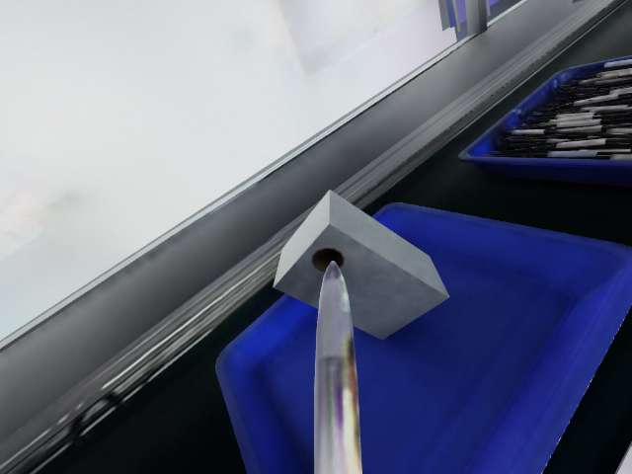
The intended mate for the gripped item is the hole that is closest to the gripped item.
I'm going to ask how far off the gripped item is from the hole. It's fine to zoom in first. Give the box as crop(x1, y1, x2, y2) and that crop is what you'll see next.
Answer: crop(280, 210, 410, 340)
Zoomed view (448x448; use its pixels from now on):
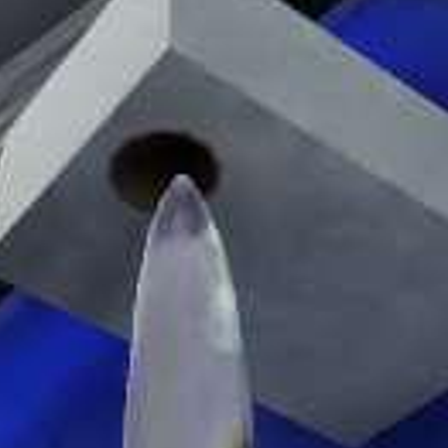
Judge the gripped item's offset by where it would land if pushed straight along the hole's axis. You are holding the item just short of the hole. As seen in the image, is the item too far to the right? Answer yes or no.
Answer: Yes
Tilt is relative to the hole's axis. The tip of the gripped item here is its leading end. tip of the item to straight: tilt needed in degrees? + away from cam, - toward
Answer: -5°
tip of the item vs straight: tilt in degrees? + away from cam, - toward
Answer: +5°
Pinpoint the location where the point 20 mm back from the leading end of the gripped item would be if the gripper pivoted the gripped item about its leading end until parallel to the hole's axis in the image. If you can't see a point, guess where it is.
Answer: [183, 275]
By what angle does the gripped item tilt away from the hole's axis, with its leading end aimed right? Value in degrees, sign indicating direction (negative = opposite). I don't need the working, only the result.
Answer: 0
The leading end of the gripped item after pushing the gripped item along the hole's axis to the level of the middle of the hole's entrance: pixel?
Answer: [181, 165]
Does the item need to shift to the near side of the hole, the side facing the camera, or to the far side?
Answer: far
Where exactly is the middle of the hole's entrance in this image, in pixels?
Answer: [164, 173]
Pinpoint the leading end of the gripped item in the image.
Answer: [182, 179]
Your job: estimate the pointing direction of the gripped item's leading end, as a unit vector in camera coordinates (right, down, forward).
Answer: [0.04, -0.51, 0.86]
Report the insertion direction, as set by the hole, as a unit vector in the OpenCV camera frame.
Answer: [0.05, -0.59, 0.81]
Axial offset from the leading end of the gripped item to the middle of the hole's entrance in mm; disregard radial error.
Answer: 3.3 mm
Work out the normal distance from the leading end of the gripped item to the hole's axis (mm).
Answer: 3.3
